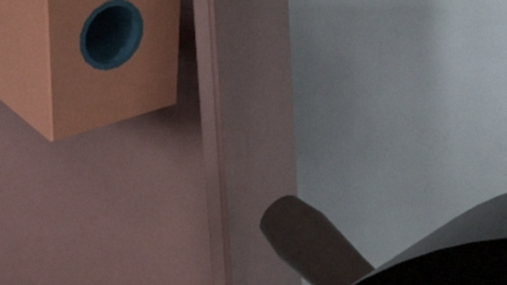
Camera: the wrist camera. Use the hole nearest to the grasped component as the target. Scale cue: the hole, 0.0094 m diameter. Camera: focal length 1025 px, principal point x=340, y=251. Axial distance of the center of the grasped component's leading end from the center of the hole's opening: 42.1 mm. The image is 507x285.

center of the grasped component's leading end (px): x=279, y=215
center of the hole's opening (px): x=112, y=35
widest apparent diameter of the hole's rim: 63 px
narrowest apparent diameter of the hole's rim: 49 px
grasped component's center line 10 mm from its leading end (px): x=326, y=260
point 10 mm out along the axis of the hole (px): x=150, y=62
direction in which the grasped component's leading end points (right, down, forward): [-0.64, -0.59, 0.50]
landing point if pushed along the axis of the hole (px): x=102, y=84

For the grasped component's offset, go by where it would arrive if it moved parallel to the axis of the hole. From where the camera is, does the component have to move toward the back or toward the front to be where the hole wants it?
front

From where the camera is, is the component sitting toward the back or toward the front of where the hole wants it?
back

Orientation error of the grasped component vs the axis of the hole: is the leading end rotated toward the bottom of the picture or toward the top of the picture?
up

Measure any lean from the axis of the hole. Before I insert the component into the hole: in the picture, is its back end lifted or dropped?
Dropped
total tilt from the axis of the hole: 6°
